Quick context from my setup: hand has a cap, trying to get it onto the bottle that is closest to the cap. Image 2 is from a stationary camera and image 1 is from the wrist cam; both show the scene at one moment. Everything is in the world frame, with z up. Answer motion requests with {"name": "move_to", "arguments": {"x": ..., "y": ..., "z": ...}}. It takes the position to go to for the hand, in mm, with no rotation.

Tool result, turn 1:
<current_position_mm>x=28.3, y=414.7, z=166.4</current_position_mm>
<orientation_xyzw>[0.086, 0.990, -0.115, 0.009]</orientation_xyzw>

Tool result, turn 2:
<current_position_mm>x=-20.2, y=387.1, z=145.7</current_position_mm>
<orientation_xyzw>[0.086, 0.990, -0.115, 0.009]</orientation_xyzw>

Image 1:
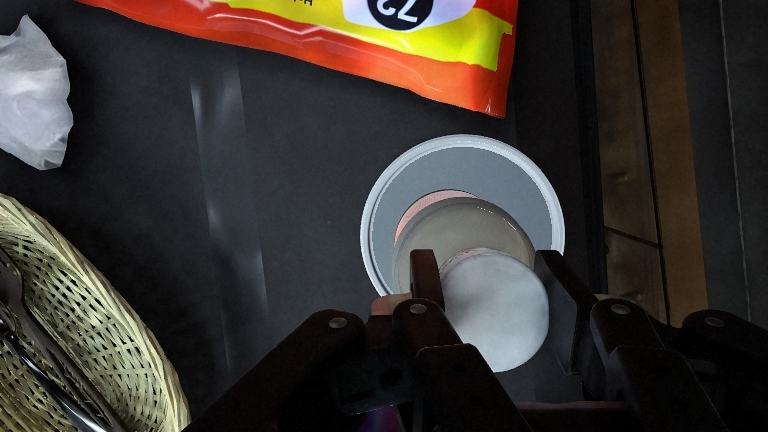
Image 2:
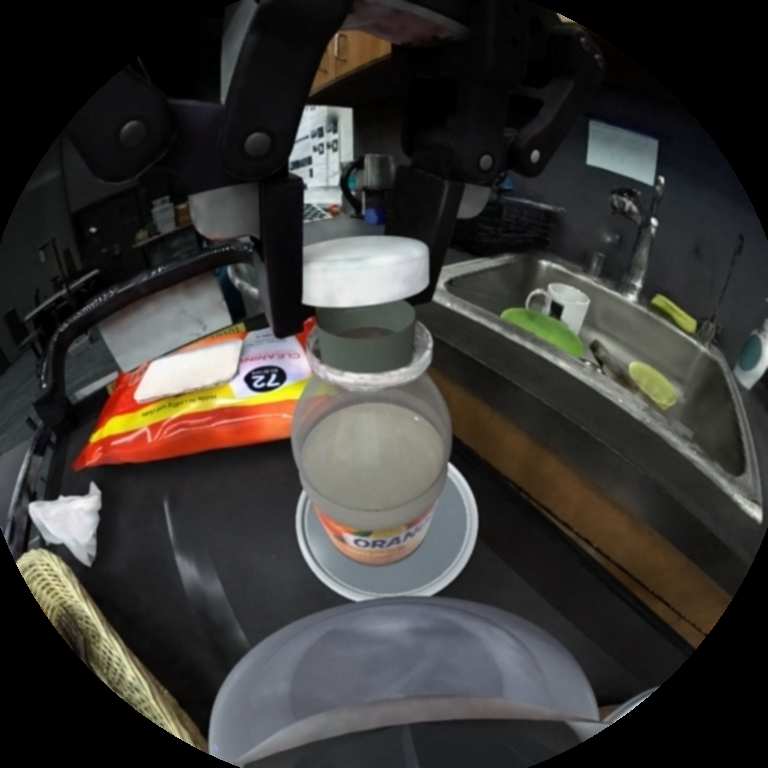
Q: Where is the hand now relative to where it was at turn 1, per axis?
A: x=-48.5, y=-27.6, z=-20.7
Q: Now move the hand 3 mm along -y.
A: {"name": "move_to", "arguments": {"x": -20.2, "y": 384.1, "z": 145.7}}
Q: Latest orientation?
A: [0.086, 0.990, -0.115, 0.009]
